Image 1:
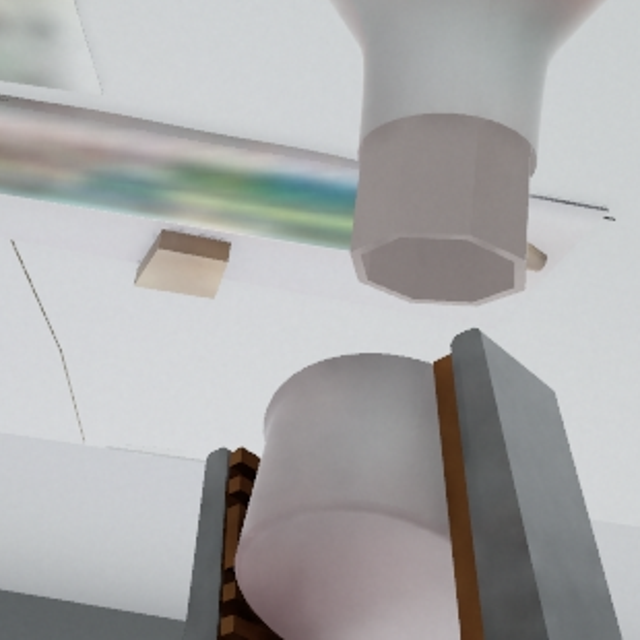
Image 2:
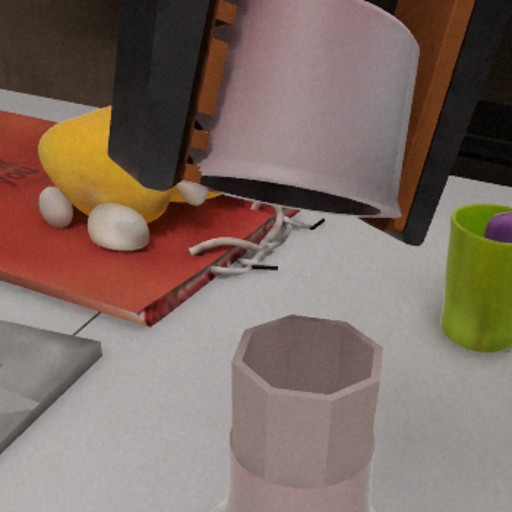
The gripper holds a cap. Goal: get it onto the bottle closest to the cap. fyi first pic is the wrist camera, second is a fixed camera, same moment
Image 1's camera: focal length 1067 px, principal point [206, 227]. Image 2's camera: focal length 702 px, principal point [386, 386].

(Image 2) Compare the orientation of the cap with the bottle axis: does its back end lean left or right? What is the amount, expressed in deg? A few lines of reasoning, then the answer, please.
Leading end at [288, 197]
20 mm back along its center line: [309, 46]
If it were straight, that would be at [295, 38]
The difference has a component of 12.6 px right
At about 7.93 px/mm, that's 12.6 / 7.93 = 1.6 mm
Its back end leans asin(1.6 / 20) = 5° that way, so its leading end points left
So: right, 5°

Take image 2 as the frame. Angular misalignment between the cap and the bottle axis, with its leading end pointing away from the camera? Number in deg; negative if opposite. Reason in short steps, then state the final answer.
If it were straight, the cap would be seen about 69° from end-on
It's seen about 96° from end-on
Its back end leans 96 - 69 = 27° farther from the camera, so its leading end points closer to the camera
So: -27

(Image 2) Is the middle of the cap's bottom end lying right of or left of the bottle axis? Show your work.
Leading end at [288, 197], bottle at [309, 354]
Gap along the axis ≈ 25.0 mm
Pushed straight on, it lands at [281, 348]
Its miss has a component of 28.2 px left
Scale that way ≈ 6.37 px/mm
Offset = 28.2 / 6.37 = 4.4 mm
So: left

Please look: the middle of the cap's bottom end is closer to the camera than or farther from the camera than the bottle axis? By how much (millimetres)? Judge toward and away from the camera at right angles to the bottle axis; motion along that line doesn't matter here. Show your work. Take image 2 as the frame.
Image 2: leading end at [288, 197], bottle at [309, 354]
Image 1: leading end at [385, 447], bottle at [437, 271]
Let g be the gap along the axis, d the offset away from image 2's camera, and s the offset to the right in image 2
s ≈ -4.4 mm
In image 2 it looks 21.3 mm out along the axis: 0.83 g + 0.55 d + 0.01 s = 21.3
In image 1 it looks 22.7 mm out along the axis: 0.91 g - 0.41 d - 0.09 s = 22.7
Solving: g = 25.0 mm, d = 1.1 mm
So: farther, 1.1 mm
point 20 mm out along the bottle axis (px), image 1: [425, 413]
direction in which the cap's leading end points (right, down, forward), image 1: [0.24, -0.57, 0.79]
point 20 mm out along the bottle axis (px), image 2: [318, 236]
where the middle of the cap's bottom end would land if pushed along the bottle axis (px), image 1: [403, 268]
